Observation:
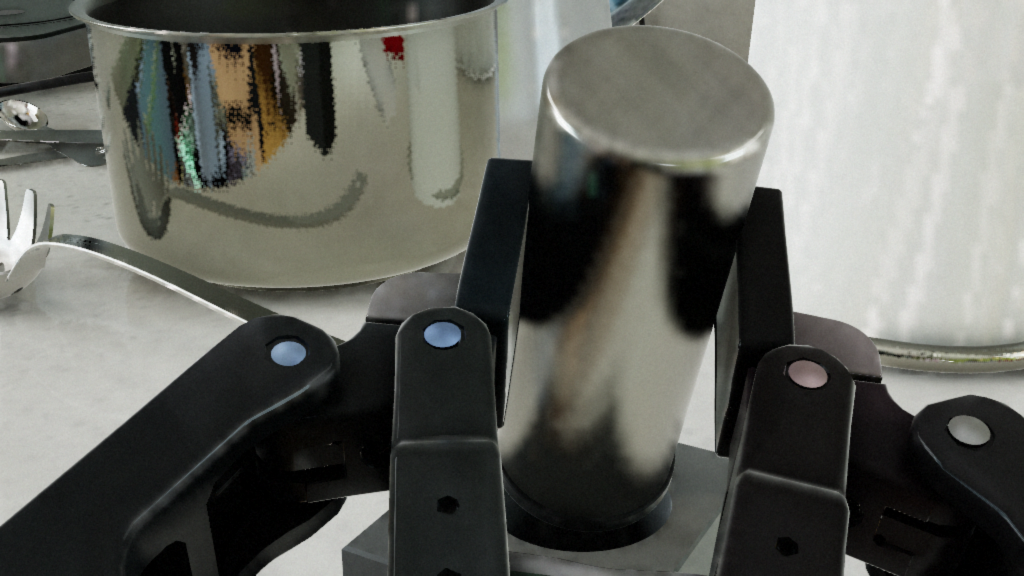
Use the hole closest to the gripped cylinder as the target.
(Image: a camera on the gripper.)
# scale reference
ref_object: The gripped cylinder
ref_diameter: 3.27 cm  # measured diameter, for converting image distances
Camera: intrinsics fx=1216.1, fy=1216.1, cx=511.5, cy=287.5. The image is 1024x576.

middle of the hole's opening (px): [578, 498]
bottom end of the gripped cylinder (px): [582, 455]
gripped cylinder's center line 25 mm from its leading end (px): [601, 365]
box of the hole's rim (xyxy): [485, 452, 671, 551]
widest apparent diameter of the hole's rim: 186 px
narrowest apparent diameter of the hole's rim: 99 px
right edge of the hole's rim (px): [671, 501]
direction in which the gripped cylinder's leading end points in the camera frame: [-0.09, 0.70, 0.71]
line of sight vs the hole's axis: 58°
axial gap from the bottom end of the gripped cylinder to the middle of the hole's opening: 7.5 mm
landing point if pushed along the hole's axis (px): [581, 491]
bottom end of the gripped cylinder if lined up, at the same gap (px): [579, 462]
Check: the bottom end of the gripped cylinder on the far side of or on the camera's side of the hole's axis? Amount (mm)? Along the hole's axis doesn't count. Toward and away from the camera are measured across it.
2.4 mm to the far side
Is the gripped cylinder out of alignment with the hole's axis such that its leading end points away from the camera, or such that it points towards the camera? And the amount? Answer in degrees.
23° away
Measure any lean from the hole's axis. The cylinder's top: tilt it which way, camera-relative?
Away from the camera.
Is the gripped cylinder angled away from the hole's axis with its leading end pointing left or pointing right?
left
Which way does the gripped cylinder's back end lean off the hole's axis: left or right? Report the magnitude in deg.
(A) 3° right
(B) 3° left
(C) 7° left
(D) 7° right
D
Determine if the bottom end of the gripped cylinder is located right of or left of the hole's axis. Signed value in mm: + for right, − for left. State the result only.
0.5
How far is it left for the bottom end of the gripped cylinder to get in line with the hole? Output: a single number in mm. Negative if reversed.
0.5
